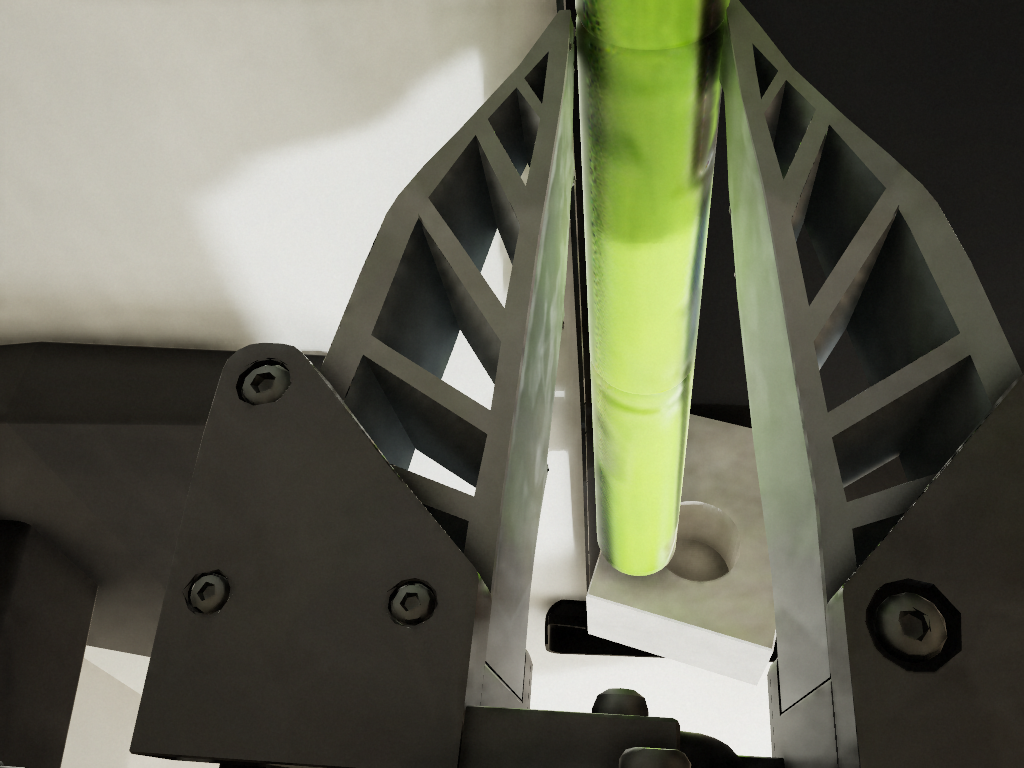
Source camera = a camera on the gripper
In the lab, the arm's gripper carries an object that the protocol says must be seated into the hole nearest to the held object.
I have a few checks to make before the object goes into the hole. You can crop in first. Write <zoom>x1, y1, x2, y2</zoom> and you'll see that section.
<zoom>420, 250, 790, 620</zoom>
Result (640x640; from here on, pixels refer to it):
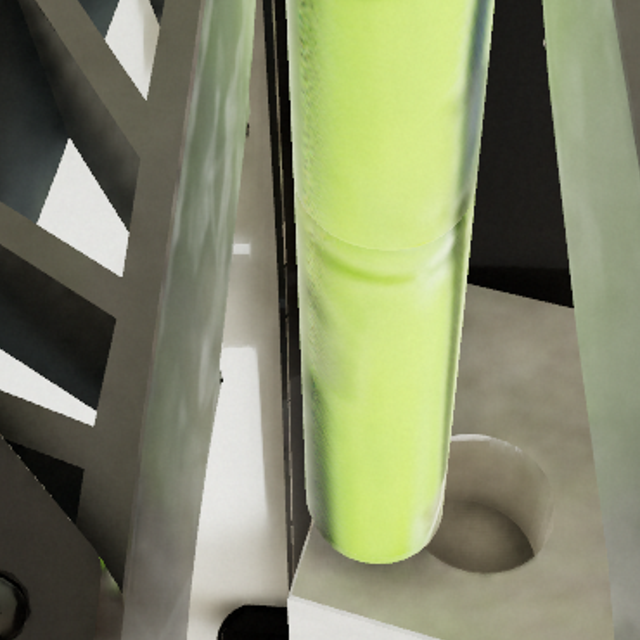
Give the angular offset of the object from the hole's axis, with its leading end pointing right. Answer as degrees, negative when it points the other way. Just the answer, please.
1
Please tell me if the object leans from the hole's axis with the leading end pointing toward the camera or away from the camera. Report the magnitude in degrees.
4° toward
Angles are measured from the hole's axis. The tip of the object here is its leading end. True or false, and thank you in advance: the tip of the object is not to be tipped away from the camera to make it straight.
False
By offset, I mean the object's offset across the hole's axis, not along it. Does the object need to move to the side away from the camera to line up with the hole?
Yes
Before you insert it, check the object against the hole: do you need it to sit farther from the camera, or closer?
Farther
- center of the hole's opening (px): [477, 502]
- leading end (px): [375, 507]
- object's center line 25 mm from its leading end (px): [379, 412]
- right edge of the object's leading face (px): [441, 517]
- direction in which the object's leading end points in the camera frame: [0.09, 0.63, 0.77]
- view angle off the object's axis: 29°
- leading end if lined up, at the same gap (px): [479, 492]
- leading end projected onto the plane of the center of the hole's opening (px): [375, 516]
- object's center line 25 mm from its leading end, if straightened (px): [381, 425]
